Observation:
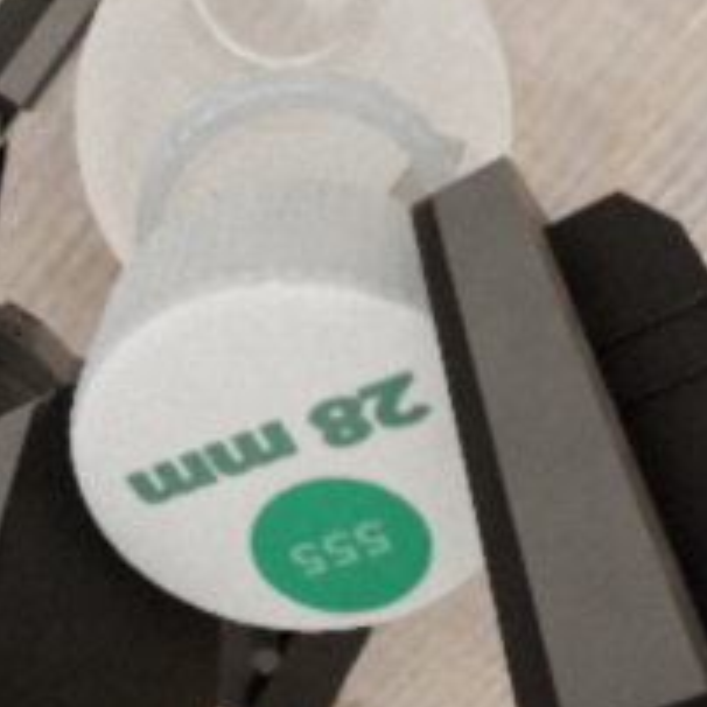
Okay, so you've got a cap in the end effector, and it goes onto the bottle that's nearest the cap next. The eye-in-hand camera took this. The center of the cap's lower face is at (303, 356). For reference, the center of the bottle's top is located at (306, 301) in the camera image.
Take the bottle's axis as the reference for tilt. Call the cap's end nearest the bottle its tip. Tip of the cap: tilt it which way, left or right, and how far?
4.7° to the left

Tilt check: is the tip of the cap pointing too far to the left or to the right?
right

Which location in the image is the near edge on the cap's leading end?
(291, 174)

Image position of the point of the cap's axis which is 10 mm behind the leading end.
(294, 443)

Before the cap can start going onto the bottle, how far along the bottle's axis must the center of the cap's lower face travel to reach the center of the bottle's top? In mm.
5 mm

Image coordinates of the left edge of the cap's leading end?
(106, 355)

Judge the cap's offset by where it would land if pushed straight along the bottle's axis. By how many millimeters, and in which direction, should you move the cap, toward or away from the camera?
2 mm toward the camera

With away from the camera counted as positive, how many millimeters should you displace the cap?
-2 mm

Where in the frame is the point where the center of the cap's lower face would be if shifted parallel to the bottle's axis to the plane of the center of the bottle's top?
(302, 326)

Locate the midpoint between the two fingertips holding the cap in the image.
(305, 438)

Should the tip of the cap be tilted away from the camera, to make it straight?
Yes

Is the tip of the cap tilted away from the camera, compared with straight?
No
